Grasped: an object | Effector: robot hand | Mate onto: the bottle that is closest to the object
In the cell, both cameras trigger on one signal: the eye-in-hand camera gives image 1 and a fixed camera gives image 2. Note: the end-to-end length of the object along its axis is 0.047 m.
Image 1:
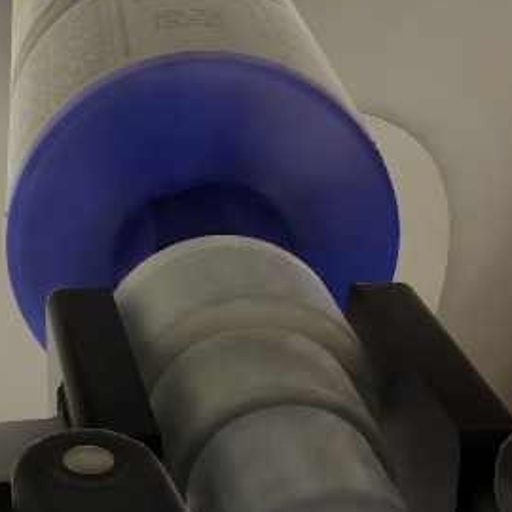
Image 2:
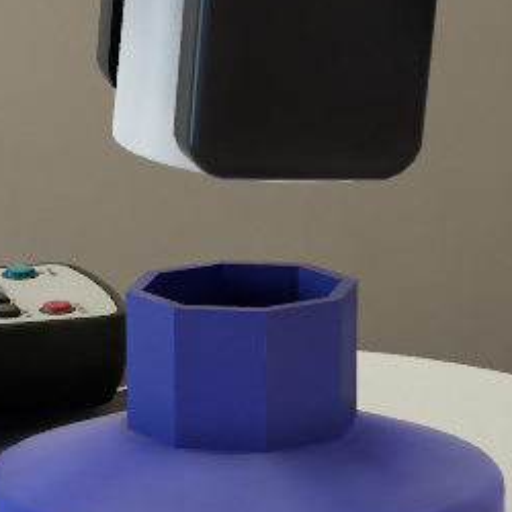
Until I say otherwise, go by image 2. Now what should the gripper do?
Swing the object's back end 7° to the left and 2° away from the viewer, pivoting on its leading end. Shift the object 1.6 mm to the left and 1.9 mm toward the viewer. Then guide it straight on.

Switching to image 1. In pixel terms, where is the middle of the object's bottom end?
(216, 352)

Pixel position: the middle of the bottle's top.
(215, 314)

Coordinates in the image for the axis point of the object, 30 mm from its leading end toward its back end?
(277, 484)

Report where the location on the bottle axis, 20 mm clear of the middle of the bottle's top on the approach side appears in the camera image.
(236, 404)

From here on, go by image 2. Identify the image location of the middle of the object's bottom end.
(256, 149)

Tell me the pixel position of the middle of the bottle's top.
(241, 283)

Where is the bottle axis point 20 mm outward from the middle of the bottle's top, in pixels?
(238, 75)

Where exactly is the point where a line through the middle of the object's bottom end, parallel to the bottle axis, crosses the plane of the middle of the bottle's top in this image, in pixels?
(258, 278)

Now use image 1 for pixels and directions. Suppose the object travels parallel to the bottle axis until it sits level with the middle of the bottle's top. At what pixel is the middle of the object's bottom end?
(204, 298)

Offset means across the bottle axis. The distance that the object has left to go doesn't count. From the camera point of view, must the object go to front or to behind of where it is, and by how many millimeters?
To behind, 2.4 mm

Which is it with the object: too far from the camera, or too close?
Too close to the camera, 2.4 mm.

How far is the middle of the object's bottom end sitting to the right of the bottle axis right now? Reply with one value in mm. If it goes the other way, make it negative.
-0.9

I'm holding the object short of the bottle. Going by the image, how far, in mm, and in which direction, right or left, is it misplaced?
0.9 mm, left
